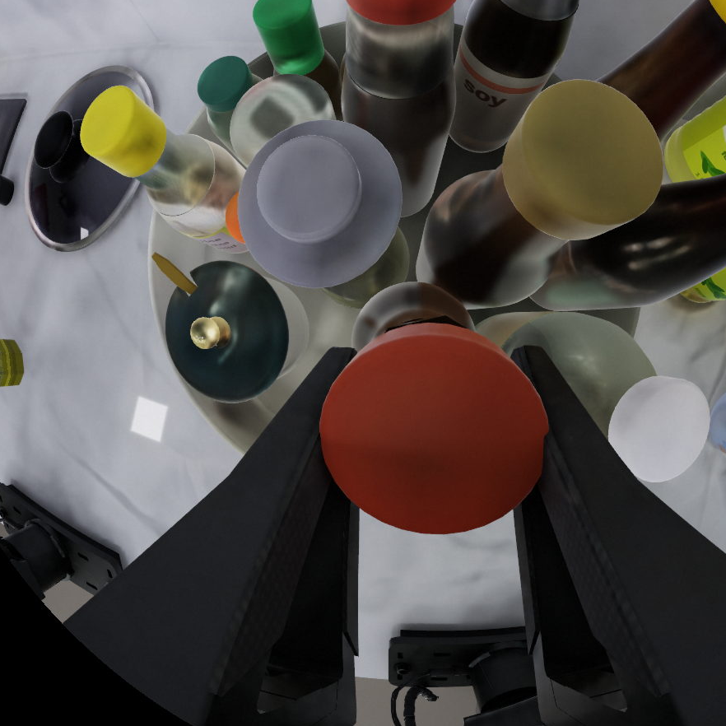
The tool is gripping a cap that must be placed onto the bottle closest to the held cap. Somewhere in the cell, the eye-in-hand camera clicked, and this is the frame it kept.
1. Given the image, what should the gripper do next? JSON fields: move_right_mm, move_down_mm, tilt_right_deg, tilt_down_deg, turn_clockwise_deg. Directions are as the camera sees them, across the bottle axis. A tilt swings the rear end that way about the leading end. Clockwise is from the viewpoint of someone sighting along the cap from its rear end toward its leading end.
{"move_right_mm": 0.1, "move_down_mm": -3.2, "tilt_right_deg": 4, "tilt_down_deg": -7, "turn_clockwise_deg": 0}

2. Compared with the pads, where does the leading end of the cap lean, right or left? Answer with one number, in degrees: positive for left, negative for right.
1
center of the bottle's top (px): (433, 390)
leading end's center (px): (434, 412)
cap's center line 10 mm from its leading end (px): (435, 437)

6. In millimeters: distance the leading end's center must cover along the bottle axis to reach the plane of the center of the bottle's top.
Unclear from nearly end-on: about 0 to 11 mm. A look from the side would help.
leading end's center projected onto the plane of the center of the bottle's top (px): (433, 409)
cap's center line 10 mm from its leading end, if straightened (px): (440, 429)
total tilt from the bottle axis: 8°
